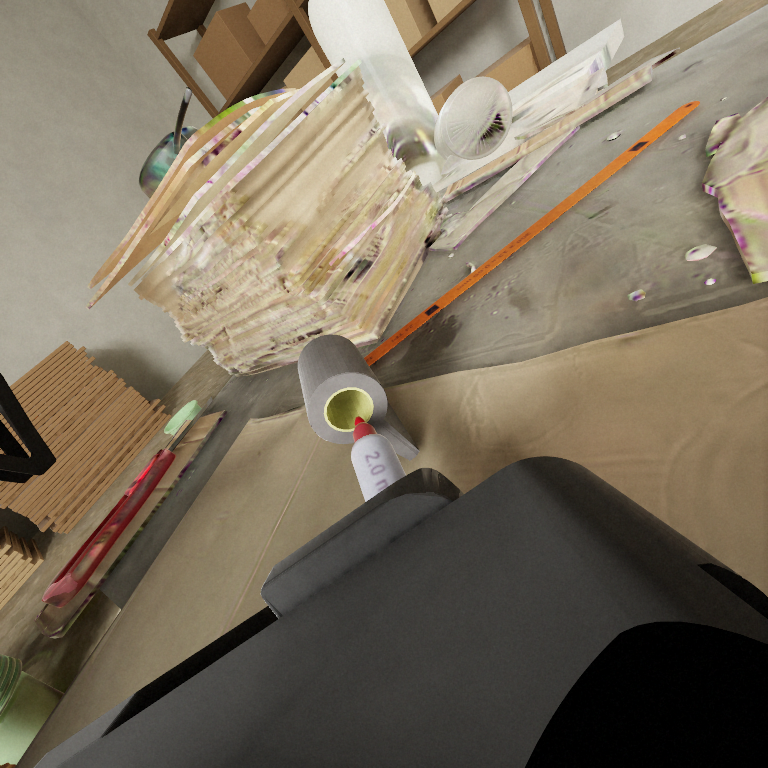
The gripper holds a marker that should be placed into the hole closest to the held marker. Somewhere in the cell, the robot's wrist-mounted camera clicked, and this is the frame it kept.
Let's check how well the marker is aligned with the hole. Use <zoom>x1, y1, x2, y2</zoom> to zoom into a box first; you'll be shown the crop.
<zoom>270, 350, 440, 520</zoom>
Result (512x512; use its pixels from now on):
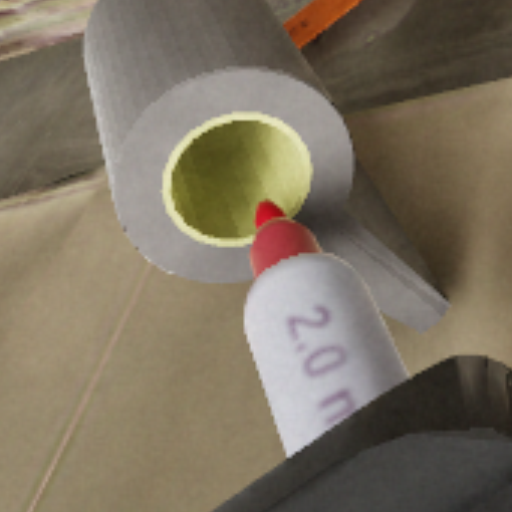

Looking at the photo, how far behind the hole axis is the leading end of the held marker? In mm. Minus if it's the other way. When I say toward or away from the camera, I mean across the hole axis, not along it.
5

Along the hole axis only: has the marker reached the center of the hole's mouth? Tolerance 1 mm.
yes
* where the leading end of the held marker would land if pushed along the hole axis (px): (263, 203)
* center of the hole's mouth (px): (238, 181)
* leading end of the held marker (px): (264, 204)
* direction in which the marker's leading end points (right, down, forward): [-0.32, -0.59, 0.74]

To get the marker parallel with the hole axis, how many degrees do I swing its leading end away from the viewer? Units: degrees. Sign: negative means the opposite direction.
12

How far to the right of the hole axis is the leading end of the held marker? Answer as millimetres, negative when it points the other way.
2
